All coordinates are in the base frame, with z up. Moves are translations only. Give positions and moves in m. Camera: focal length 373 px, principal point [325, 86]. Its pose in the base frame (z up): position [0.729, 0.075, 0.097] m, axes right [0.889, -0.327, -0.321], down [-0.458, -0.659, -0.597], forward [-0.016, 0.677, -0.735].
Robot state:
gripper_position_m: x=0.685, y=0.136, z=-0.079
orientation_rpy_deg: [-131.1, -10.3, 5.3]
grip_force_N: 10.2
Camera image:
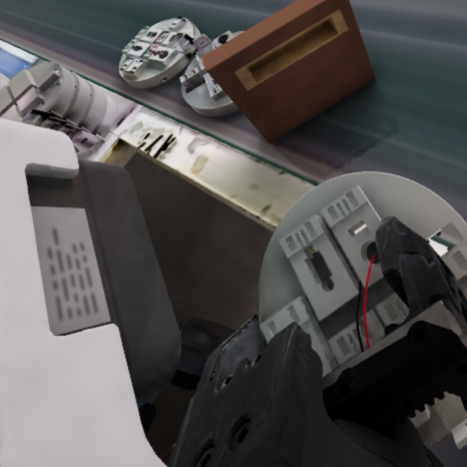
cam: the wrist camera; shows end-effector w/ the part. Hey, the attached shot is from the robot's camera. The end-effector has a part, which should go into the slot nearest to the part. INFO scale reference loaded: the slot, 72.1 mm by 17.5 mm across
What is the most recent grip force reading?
10.2 N

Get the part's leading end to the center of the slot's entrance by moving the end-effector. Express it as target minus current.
x=0.021, y=0.113, z=-0.005

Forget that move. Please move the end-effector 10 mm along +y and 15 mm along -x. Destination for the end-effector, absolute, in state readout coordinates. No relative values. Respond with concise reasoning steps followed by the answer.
Now at x=0.685, y=0.136, z=-0.079
Move by x=-0.015, y=0.010, z=0.000
x: 0.685 - 0.015 = 0.670
y: 0.136 + 0.010 = 0.146
z: -0.079 + 0.000 = -0.079
Final answer: x=0.670, y=0.146, z=-0.079
